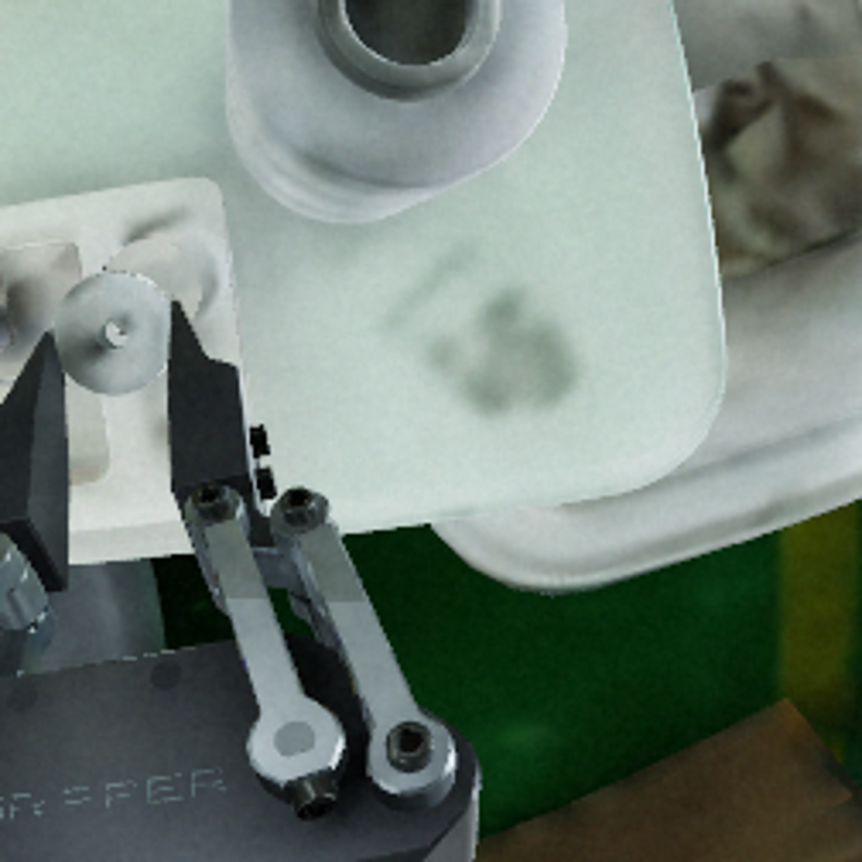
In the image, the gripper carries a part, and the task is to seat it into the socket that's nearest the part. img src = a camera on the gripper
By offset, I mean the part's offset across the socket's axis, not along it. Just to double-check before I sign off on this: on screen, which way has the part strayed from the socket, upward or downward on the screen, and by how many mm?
Downward, 6.3 mm
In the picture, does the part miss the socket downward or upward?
It misses downward in the picture.
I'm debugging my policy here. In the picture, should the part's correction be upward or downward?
Upward
